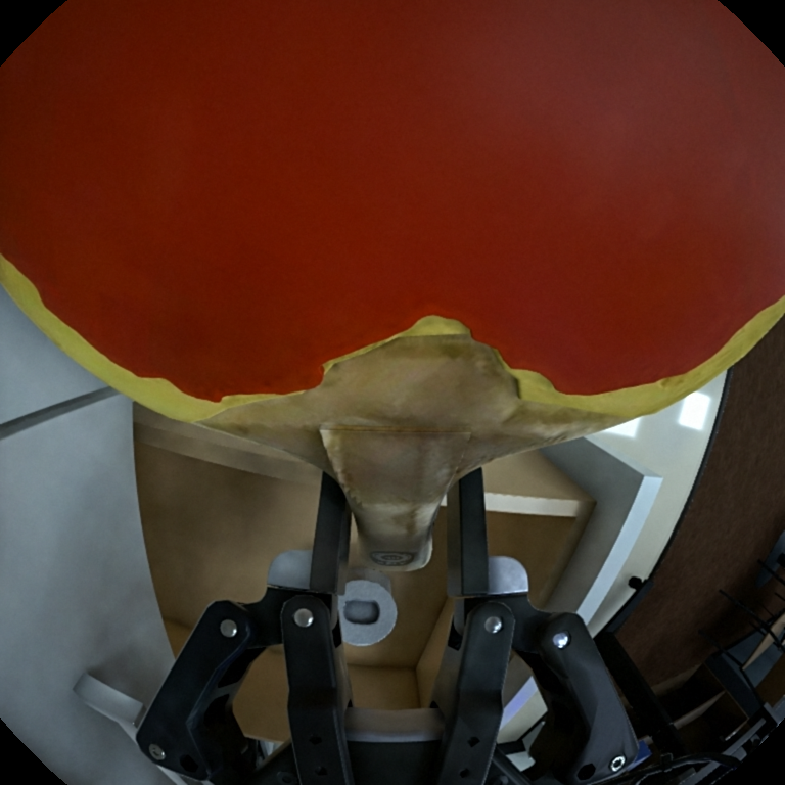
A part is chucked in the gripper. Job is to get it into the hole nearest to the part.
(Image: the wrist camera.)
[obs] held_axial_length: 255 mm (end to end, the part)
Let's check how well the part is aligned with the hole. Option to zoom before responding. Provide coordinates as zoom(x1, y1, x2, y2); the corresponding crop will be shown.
zoom(260, 320, 630, 690)
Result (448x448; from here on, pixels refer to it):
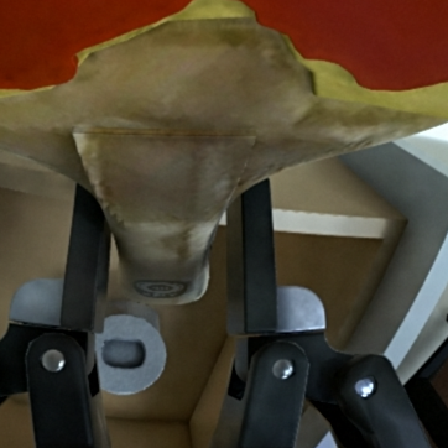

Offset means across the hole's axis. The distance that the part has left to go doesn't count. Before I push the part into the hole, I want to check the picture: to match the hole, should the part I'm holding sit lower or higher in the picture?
lower

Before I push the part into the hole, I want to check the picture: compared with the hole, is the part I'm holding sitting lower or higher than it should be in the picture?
higher

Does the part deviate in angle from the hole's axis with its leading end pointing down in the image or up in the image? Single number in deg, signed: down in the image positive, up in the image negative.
-6

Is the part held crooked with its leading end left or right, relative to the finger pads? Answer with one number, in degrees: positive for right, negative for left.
0

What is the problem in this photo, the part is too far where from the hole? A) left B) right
B

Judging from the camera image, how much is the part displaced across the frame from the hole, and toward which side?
4 mm toward the right

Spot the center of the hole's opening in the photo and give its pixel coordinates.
[123, 353]

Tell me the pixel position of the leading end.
[163, 273]

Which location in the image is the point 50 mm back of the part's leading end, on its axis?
[168, 228]

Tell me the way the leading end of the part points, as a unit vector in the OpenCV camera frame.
[-0.02, 0.62, 0.78]

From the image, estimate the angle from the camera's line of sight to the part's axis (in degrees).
14°

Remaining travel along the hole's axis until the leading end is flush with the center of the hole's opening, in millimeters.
Hard to tell from nearly end-on: roughly 179 to 215 mm. A look from the side would settle it.

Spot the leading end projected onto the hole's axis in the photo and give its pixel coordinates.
[153, 278]

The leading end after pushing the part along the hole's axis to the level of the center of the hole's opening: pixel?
[128, 350]

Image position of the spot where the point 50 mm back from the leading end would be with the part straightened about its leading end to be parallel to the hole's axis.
[188, 212]
